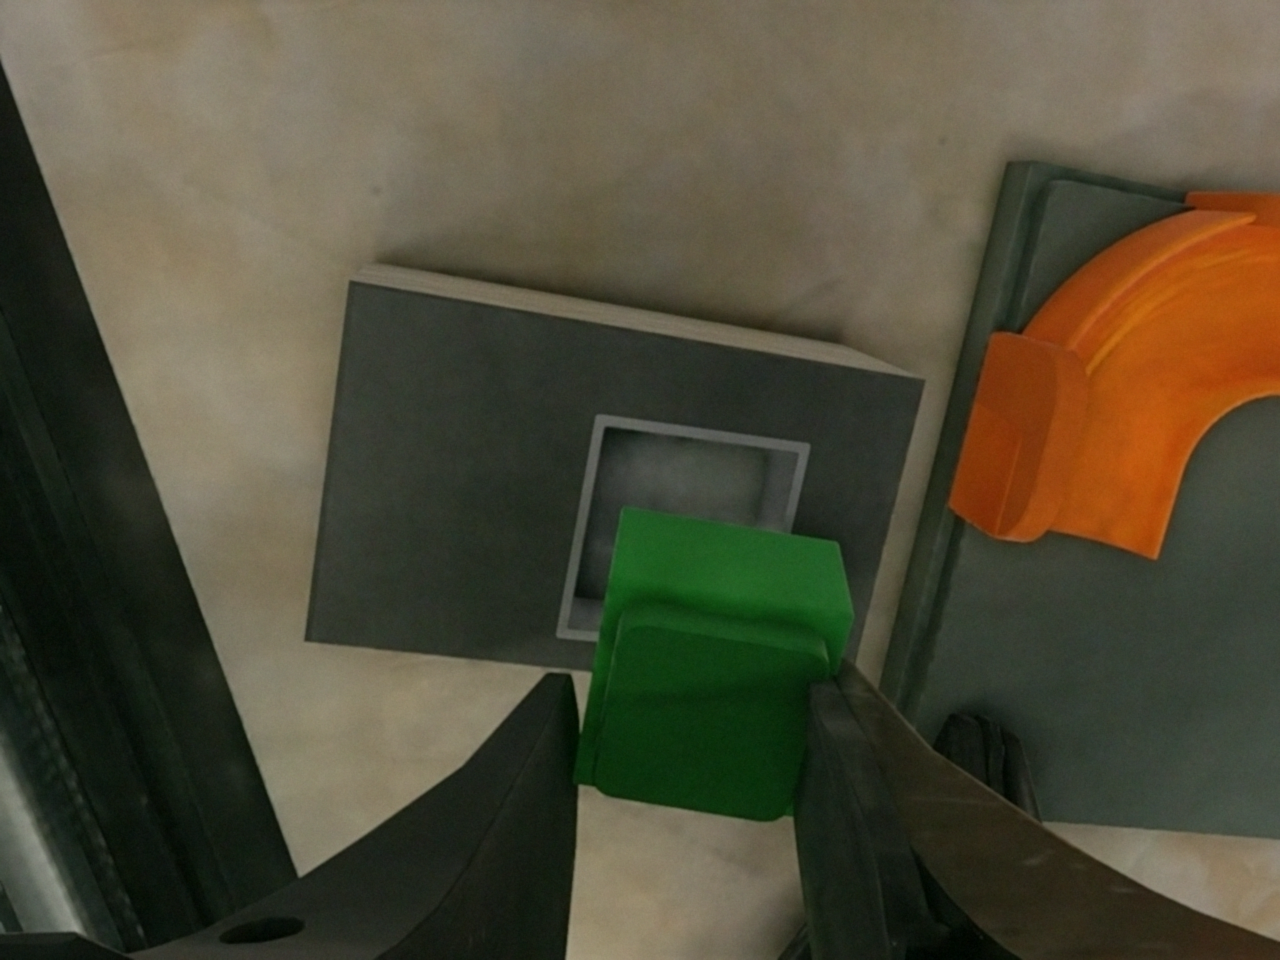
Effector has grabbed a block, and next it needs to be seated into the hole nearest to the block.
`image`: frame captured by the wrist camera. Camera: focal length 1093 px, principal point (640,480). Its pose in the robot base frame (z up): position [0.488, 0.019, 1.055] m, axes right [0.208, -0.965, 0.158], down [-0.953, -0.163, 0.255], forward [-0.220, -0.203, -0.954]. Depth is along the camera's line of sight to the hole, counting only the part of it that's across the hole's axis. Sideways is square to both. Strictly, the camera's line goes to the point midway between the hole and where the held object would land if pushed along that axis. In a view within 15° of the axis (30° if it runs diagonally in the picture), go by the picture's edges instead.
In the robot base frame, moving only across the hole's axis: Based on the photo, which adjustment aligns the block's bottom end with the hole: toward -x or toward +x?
+x

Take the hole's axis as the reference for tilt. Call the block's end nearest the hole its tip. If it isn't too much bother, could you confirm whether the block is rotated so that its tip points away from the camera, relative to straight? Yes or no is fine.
No

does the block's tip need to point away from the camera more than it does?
yes

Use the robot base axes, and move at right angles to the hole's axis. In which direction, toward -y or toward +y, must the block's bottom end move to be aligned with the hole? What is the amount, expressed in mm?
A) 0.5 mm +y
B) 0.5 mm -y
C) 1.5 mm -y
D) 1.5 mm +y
D

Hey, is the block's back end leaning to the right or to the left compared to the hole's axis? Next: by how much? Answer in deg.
15 deg left

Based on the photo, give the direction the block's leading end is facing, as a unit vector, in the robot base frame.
[0.21, -0.16, -0.97]

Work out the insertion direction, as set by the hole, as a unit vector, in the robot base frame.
[0.00, 0.00, -1.00]

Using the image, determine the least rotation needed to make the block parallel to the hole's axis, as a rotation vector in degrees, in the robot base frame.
[9, 12, 0]

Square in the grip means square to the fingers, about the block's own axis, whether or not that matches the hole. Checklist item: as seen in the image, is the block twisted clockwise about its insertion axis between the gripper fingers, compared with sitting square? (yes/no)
Yes

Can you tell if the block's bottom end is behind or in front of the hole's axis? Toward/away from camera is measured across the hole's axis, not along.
Behind

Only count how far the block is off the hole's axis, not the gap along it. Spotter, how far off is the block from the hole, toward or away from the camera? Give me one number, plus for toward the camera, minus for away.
-5.5 mm

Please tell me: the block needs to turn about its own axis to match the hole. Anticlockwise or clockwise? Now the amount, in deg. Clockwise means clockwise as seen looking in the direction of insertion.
2 deg clockwise

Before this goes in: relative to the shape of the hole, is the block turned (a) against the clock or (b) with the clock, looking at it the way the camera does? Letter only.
a

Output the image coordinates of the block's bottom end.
(707,620)

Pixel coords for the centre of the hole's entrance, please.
(682,541)

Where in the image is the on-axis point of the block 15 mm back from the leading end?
(709,682)

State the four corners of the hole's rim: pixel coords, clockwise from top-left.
(604,422), (799,452), (755,650), (566,628)

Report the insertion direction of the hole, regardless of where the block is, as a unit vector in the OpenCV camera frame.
[-0.16, -0.25, 0.95]

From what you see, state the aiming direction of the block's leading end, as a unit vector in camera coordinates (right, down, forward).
[0.04, -0.42, 0.91]

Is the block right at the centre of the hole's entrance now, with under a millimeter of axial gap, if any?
No

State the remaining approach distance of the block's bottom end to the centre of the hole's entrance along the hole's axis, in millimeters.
17.1 mm

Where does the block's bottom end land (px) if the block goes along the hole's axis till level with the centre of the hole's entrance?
(683,578)

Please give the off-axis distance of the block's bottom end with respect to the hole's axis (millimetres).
6.2
